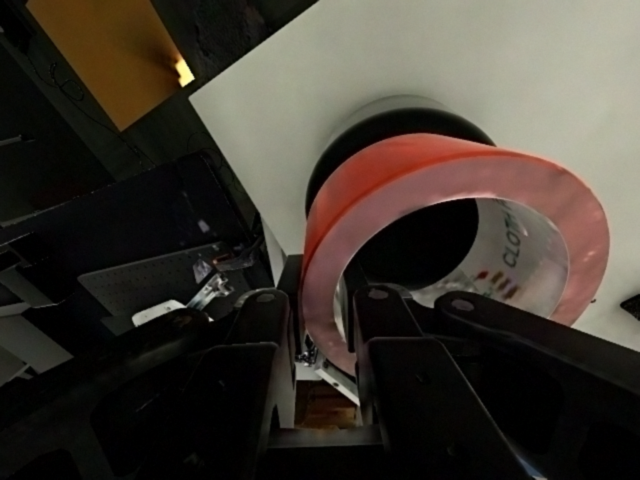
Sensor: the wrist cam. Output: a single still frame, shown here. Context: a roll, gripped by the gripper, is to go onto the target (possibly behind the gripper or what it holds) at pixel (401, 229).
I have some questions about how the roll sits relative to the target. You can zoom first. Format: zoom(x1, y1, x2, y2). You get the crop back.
zoom(240, 70, 570, 400)
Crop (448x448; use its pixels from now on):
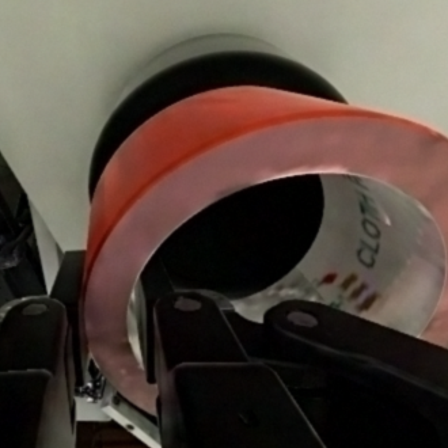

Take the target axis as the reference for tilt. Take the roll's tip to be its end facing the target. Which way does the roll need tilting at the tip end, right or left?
Right

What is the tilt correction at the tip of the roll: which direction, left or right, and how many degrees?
Right, 12°

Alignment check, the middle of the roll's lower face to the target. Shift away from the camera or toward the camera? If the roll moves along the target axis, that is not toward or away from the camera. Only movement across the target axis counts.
away

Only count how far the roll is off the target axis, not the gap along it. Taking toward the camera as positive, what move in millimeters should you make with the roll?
-2.0 mm
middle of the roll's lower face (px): [220, 227]
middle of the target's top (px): [219, 215]
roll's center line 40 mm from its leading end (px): [264, 296]
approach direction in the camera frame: [0.20, -0.52, 0.83]
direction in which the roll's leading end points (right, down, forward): [-0.01, -0.48, 0.88]
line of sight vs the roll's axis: 34 degrees
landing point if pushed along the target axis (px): [217, 211]
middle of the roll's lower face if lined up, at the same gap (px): [221, 231]
